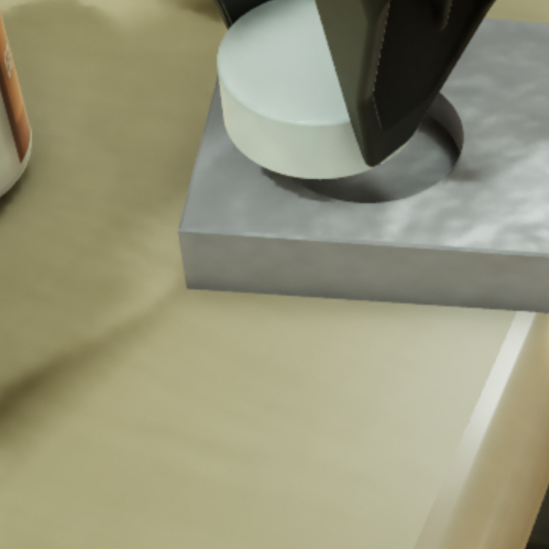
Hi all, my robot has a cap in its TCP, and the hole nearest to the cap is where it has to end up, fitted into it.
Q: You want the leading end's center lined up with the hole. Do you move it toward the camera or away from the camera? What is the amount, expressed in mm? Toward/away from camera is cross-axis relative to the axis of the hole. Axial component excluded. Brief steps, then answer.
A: Leading end at (323, 109), hole at (367, 132)
Gap along the axis ≈ 15.6 mm
Pushed straight in, it lands at (324, 157)
Its miss has a component of 24.6 px toward the camera
Scale that way ≈ 2.94 px/mm
Offset = 24.6 / 2.94 = 8.4 mm
Answer: Away, 8.4 mm
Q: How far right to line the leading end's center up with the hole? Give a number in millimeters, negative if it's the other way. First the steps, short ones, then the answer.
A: Leading end at (323, 109), hole at (367, 132)
Gap along the axis ≈ 15.6 mm
Pushed straight in, it lands at (324, 157)
Its miss has a component of 43.5 px left
Scale that way ≈ 4.22 px/mm
Offset = 43.5 / 4.22 = 10.3 mm
Answer: 10.3
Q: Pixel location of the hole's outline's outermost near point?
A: (369, 203)
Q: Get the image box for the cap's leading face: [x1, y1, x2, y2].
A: [223, 45, 420, 179]
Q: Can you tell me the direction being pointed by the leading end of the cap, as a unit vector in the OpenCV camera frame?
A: [-0.09, 0.66, 0.74]
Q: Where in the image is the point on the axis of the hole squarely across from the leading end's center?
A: (367, 85)
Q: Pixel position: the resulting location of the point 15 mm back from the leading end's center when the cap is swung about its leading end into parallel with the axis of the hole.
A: (321, 60)
